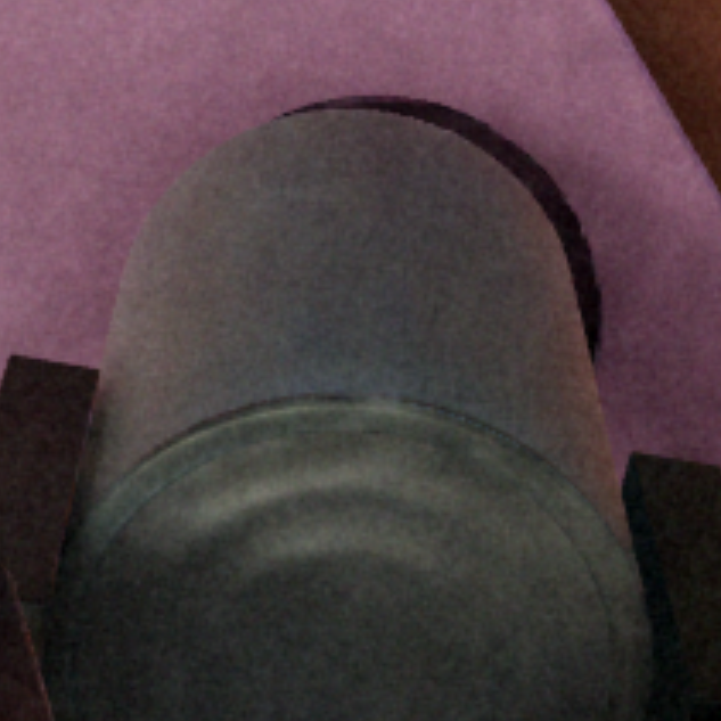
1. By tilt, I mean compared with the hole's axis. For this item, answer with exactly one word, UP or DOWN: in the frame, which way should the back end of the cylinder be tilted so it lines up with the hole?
UP
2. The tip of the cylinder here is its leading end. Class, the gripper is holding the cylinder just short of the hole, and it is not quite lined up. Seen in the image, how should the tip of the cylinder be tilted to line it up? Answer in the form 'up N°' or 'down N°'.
down 20°
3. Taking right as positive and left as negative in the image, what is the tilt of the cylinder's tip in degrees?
-4°
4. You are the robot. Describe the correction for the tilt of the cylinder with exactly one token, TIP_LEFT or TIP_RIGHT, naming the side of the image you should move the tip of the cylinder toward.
TIP_RIGHT
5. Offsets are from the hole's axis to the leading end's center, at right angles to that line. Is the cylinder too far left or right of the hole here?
left
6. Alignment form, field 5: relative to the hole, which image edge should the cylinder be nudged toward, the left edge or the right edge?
Right edge
